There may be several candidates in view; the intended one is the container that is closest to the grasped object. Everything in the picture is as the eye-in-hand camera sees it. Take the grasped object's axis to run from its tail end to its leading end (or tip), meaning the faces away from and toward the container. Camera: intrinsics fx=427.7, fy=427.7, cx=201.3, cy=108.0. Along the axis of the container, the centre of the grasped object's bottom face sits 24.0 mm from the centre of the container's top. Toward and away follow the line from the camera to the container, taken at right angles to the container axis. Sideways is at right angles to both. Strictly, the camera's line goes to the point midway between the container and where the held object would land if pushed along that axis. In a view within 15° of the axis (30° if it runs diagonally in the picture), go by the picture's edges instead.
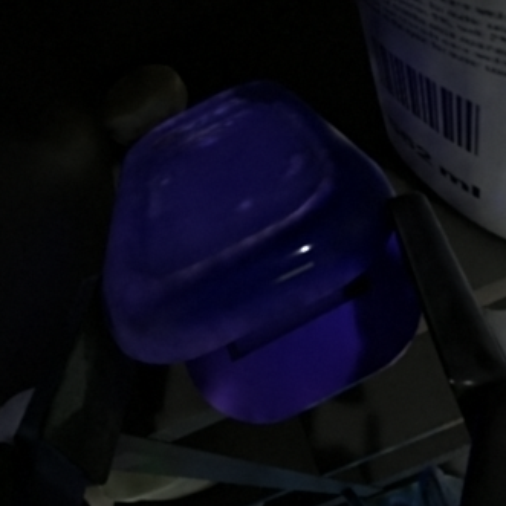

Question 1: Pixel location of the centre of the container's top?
[250, 217]
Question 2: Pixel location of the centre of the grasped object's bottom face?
[223, 184]
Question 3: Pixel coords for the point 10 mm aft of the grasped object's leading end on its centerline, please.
[209, 157]
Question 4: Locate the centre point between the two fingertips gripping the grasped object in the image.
[247, 239]
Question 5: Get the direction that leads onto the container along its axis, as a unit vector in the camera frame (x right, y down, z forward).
[0.40, 0.62, 0.67]
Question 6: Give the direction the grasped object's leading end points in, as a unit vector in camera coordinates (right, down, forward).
[0.45, 0.84, 0.31]
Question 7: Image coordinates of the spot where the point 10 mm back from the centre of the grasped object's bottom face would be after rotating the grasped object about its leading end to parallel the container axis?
[211, 166]
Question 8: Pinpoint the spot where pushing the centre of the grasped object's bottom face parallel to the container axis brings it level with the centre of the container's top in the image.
[249, 219]
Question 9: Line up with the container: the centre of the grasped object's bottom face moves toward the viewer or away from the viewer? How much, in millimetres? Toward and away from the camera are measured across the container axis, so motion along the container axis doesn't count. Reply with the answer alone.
Away, 0.2 mm
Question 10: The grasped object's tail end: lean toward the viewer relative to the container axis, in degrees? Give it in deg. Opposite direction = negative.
-23
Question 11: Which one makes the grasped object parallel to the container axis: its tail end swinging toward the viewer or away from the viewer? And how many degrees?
Toward, 23°
